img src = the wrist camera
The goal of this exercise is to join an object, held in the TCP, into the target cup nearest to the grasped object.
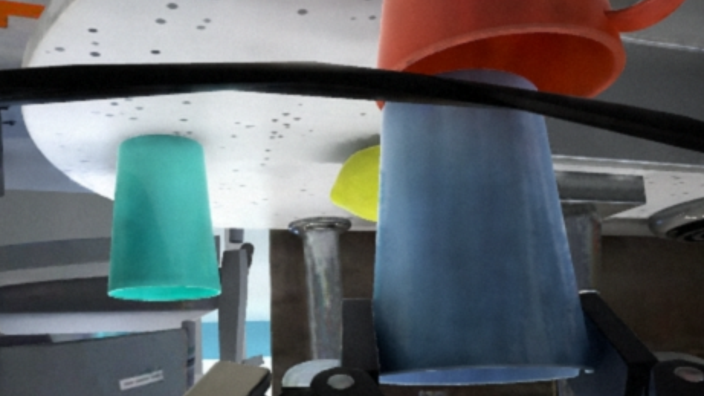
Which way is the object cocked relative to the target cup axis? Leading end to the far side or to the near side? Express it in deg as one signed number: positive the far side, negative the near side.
4
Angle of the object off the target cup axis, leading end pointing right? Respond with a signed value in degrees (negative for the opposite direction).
1
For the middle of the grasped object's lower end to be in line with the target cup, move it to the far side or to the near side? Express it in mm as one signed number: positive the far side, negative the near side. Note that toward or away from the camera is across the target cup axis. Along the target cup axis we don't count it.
-0.3
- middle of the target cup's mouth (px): (495, 88)
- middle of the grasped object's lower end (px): (459, 105)
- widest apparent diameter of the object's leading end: 159 px
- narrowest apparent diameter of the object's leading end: 69 px
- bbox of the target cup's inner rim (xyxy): [383, 33, 615, 128]
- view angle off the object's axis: 65°
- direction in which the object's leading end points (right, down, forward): [-0.02, -0.97, 0.23]
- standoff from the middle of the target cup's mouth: 2.9 mm
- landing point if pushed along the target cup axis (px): (458, 94)
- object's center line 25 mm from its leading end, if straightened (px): (468, 205)
